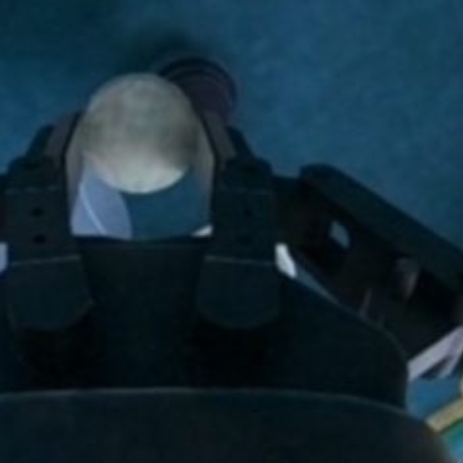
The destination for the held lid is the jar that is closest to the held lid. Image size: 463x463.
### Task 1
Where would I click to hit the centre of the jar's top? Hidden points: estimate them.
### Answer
(194, 111)
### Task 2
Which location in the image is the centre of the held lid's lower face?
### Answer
(139, 129)
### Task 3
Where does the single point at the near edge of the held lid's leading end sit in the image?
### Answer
(131, 73)
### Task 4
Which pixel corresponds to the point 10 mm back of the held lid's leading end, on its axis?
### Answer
(139, 137)
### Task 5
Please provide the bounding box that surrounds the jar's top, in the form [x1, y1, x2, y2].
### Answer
[153, 72, 234, 147]
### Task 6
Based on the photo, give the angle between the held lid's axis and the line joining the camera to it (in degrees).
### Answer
16
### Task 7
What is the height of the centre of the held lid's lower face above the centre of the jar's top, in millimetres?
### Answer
29.3
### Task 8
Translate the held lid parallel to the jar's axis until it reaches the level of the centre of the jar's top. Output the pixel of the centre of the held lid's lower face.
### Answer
(140, 100)
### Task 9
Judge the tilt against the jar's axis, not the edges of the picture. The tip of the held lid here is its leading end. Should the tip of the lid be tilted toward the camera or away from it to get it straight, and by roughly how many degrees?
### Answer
Toward the camera, 8°
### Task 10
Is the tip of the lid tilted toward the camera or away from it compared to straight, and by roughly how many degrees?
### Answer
Away from the camera, 8°
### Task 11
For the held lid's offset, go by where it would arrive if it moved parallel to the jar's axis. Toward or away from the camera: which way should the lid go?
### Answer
Away from the camera
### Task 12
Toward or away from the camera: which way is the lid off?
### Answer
Toward the camera
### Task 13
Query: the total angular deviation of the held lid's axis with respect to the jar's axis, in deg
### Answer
8
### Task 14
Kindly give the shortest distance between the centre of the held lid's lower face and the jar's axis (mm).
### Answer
23.0
